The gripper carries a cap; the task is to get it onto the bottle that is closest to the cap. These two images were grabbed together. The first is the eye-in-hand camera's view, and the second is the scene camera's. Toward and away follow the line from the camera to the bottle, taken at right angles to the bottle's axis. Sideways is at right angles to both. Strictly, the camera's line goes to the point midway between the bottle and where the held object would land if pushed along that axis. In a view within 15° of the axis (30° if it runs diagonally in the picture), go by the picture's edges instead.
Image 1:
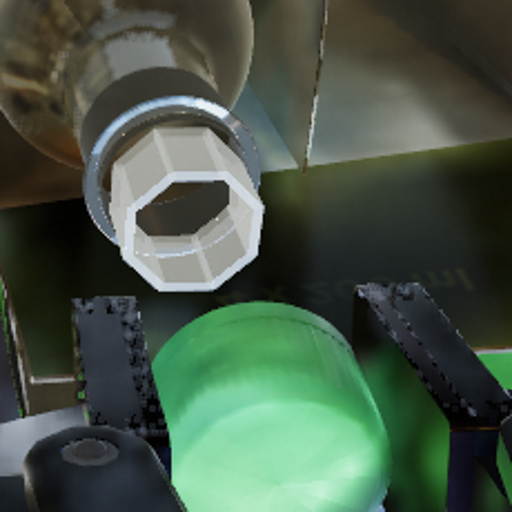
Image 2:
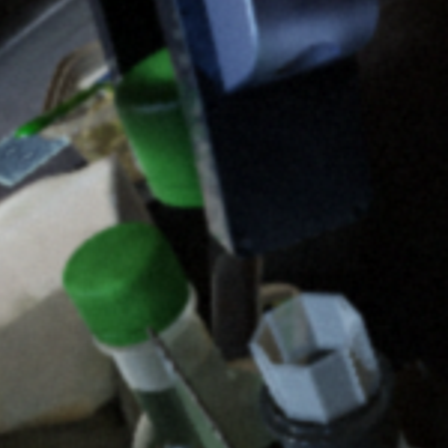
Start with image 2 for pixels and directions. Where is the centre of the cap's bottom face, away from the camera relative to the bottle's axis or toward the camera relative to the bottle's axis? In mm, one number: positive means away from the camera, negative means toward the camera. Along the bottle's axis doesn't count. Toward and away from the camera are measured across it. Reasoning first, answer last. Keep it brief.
Image 2: leading end at [232, 160], bottle at [304, 331]
Image 1: leading end at [250, 394], bottle at [192, 233]
Let g be the gap along the axis, d the offset away from image 2's camera, and s the offset to the right in image 2
s ≈ -0.6 mm
In image 2 it looks 27.5 mm out along the axis: 0.75 g + 0.66 d = 27.5
In image 1 it looks 20.1 mm out along the axis: 0.54 g - 0.48 d - 0.69 s = 20.1
Solving: g = 36.6 mm, d = 0.1 mm
Final answer: 0.1
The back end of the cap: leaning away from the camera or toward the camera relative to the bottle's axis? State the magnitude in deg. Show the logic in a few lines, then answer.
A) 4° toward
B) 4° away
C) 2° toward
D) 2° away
If it were straight, the cap would be seen about 61° from end-on
It's seen about 65° from end-on
Its back end leans 65 - 61 = 4° away from the camera, so its leading end points toward the camera
Final answer: B
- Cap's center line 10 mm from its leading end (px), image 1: [266, 445]
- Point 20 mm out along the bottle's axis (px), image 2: [270, 244]
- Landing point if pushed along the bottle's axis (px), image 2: [301, 331]
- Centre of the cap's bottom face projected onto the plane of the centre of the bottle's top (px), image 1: [189, 236]
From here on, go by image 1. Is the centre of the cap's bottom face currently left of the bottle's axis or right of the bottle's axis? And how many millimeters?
0.6 mm left
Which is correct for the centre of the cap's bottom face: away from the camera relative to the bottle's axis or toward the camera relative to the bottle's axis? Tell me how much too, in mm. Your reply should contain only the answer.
0.3 mm away
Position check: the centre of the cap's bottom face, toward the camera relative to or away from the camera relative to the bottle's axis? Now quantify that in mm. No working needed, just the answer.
0.3 mm away
